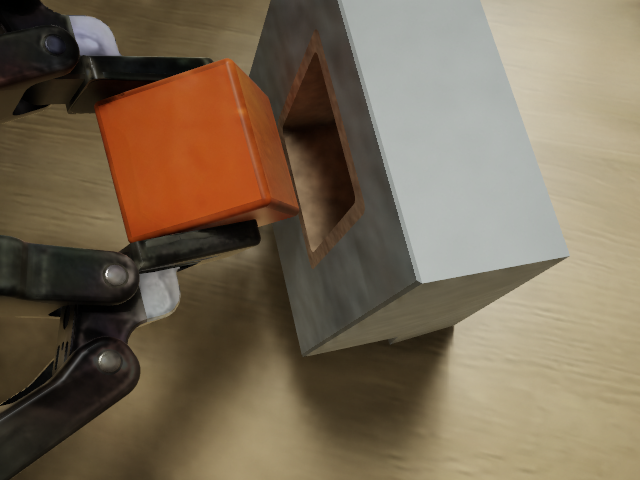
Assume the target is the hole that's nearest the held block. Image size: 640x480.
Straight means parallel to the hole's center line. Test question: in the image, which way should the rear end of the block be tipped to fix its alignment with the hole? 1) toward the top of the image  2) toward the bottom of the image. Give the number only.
1
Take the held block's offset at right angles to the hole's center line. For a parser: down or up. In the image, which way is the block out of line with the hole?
up
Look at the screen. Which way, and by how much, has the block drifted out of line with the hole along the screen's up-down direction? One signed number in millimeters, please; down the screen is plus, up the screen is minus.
-5.8 mm
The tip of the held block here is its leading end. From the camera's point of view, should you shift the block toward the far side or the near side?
The near side
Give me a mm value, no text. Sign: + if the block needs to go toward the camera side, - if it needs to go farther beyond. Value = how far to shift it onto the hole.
2.9
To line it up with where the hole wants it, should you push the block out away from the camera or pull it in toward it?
Pull in
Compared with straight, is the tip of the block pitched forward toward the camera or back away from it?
The tip is pitched forward toward the camera.
